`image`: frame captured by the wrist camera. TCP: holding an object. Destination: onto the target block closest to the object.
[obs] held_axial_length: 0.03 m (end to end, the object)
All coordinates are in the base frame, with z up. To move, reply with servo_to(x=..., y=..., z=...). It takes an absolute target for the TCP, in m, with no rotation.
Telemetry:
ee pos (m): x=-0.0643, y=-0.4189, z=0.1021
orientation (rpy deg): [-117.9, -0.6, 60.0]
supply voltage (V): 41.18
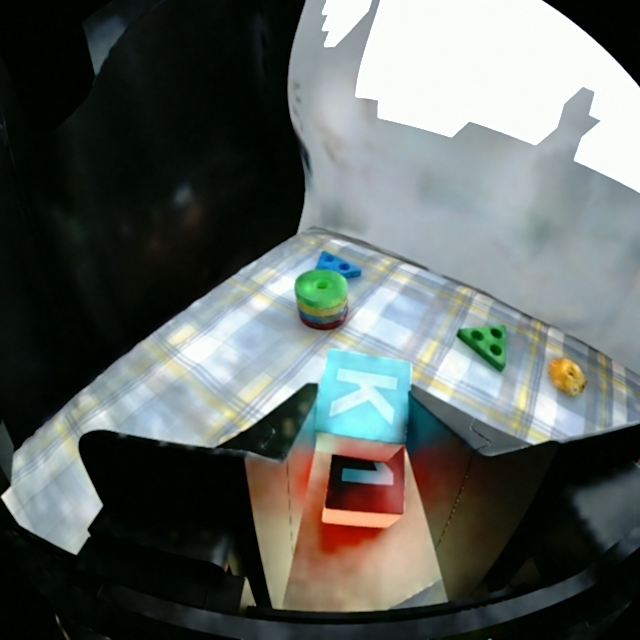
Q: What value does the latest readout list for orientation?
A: [-117.9, -0.6, 60.0]

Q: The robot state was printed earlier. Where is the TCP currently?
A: x=-0.0643, y=-0.4189, z=0.1021
